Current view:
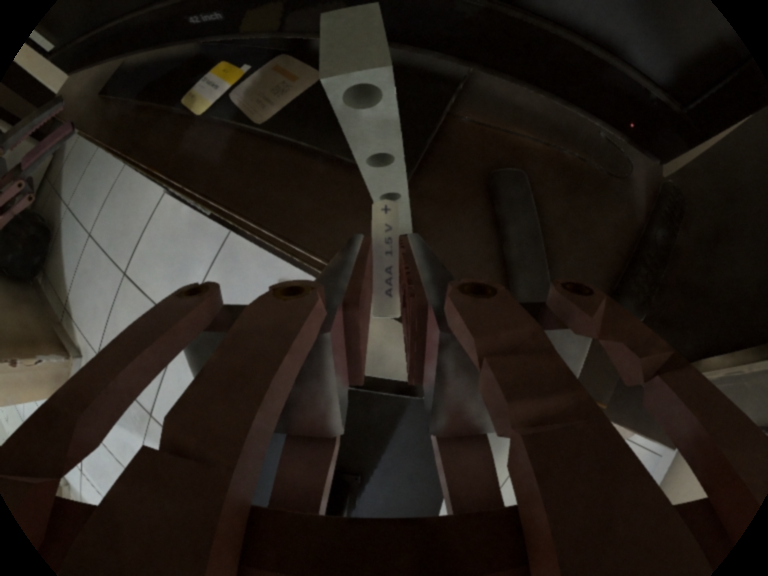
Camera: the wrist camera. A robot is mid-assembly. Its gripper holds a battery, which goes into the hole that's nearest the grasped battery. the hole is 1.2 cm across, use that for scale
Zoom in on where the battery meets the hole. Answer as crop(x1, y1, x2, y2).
crop(300, 100, 500, 300)
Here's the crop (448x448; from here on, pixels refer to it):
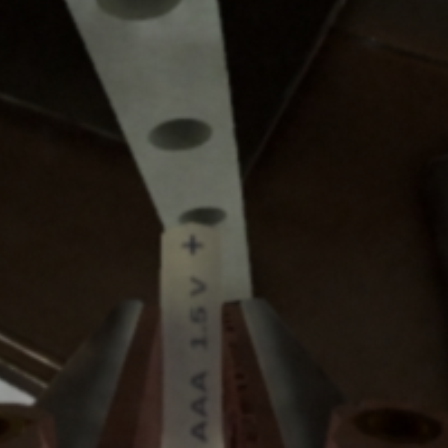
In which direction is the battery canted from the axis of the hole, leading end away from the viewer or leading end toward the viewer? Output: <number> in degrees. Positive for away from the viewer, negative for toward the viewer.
2
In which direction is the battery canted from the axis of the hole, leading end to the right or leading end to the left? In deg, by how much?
right, 6°
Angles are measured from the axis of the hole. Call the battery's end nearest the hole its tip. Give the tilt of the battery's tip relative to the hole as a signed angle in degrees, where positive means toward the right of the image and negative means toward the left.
+6°
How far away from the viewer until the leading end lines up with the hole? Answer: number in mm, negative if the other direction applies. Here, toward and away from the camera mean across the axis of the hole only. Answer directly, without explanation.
2.5
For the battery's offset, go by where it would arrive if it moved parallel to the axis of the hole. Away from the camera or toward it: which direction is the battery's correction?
Away from the camera.
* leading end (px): [191, 228]
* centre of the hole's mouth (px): [180, 135]
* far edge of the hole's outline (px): [182, 150]
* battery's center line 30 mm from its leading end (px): [192, 399]
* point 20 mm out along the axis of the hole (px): [192, 231]
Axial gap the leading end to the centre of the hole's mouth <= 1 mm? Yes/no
no
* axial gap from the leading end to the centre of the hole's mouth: 20.5 mm
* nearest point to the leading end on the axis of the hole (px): [192, 233]
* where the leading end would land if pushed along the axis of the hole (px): [179, 128]
